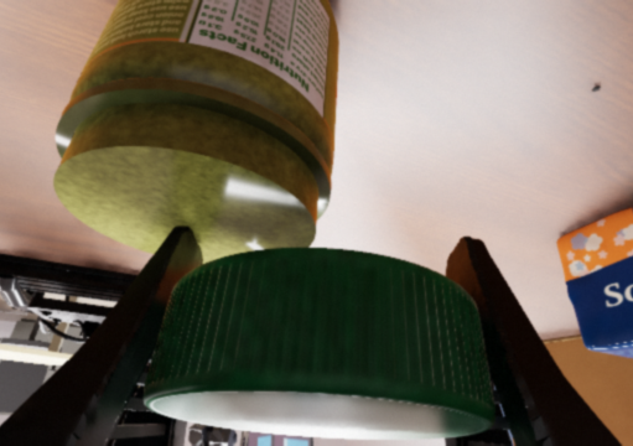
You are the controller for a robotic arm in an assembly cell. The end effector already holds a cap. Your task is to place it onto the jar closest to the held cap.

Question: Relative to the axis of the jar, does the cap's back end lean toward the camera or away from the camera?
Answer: toward
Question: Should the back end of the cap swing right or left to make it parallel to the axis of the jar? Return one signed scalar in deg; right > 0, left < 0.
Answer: +1
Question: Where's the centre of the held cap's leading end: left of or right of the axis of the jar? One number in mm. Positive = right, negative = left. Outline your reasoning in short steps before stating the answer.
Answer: Leading end at [322, 322], jar at [195, 225]
Gap along the axis ≈ 20.3 mm
Pushed straight on, it lands at [327, 240]
Its miss has a component of 132.8 px right
Scale that way ≈ 4.07 px/mm
Offset = 132.8 / 4.07 = 32.6 mm
Answer: +32.6
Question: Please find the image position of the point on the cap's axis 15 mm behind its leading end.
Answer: [318, 394]
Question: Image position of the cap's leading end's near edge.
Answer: [369, 251]
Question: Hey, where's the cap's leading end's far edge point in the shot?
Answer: [299, 358]
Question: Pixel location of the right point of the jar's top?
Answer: [315, 242]
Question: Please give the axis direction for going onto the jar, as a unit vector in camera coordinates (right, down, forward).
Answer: [0.06, -0.89, 0.45]
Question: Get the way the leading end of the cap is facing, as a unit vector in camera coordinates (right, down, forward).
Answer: [0.05, -0.82, 0.58]
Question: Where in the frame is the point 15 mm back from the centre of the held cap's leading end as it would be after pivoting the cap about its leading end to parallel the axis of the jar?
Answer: [318, 395]
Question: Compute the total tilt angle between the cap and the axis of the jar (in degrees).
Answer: 8
